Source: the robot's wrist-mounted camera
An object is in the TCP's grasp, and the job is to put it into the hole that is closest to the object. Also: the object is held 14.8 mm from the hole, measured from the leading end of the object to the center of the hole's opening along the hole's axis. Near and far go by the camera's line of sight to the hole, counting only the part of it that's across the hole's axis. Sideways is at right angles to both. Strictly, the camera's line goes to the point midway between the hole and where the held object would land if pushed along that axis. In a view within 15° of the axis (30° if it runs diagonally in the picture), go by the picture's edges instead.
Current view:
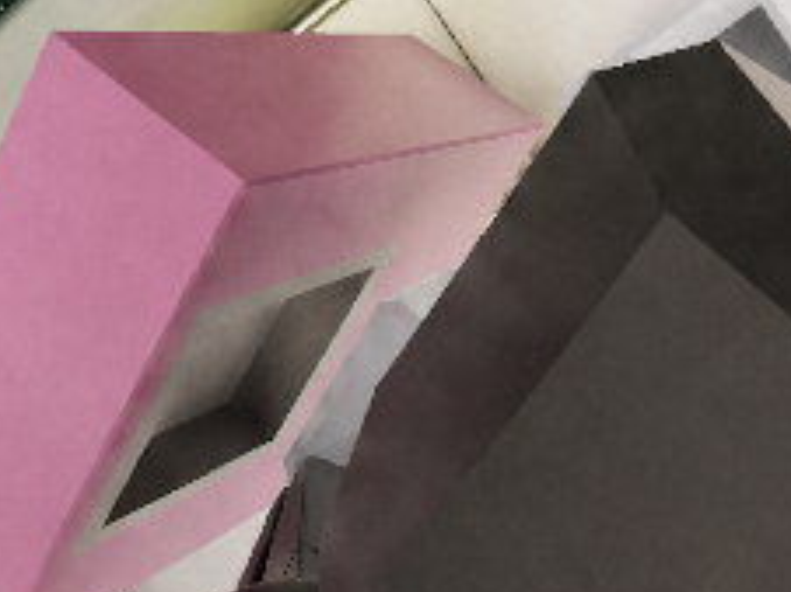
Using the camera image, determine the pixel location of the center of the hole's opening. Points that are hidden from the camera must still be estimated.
(247, 391)
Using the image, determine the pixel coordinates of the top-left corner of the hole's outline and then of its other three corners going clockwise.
(211, 325), (376, 265), (273, 439), (100, 528)
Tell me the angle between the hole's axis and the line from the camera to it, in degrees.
73
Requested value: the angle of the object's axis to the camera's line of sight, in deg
76
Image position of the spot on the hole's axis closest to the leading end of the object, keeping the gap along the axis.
(323, 452)
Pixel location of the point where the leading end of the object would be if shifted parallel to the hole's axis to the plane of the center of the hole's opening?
(346, 277)
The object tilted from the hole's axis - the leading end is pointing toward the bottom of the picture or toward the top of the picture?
Up
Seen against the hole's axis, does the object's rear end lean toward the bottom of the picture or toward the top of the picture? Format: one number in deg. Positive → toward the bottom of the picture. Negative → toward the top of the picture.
5
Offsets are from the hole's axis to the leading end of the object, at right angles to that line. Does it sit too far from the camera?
Yes.
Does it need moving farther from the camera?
No.
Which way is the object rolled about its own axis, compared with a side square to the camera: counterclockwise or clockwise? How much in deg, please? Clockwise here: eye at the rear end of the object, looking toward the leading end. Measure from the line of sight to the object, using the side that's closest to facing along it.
35° counterclockwise
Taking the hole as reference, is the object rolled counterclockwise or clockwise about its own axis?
Counterclockwise
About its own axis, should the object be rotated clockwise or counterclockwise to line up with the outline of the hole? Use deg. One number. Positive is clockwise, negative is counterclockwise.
10
